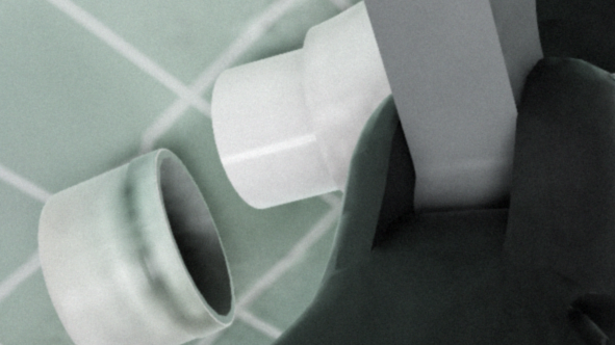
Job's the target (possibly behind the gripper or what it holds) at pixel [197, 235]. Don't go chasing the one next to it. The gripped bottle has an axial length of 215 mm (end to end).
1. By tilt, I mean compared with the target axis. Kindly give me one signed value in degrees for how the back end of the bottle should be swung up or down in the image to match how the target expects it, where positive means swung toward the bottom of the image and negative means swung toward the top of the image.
-7°

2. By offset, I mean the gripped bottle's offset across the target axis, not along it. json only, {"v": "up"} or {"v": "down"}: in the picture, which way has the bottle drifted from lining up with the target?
{"v": "up"}

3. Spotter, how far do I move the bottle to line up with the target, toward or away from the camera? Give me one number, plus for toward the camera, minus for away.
+5 mm

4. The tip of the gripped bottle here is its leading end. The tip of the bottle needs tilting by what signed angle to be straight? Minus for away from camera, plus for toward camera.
+16°
